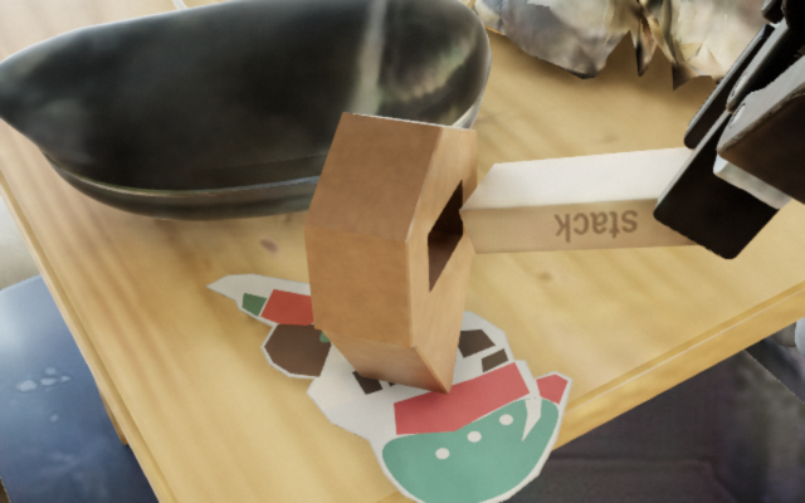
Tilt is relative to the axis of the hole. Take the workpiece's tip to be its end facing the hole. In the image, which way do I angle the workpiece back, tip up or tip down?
Tip up

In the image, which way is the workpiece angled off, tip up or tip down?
Tip down

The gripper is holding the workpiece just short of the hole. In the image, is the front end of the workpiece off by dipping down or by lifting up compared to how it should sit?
down

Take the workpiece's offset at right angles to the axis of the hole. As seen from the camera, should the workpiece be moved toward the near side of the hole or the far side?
near

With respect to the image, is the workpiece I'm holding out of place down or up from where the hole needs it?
up

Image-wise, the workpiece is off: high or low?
High

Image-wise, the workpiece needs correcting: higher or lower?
Lower

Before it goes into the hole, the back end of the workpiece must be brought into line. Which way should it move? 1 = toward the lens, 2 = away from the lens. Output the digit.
2

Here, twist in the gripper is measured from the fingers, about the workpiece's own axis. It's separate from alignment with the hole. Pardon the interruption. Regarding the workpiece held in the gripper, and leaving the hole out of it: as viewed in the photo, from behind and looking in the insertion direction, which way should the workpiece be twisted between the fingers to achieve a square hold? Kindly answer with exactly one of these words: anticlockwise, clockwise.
anticlockwise

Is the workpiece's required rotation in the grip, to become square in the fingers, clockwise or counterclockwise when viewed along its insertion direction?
Counterclockwise
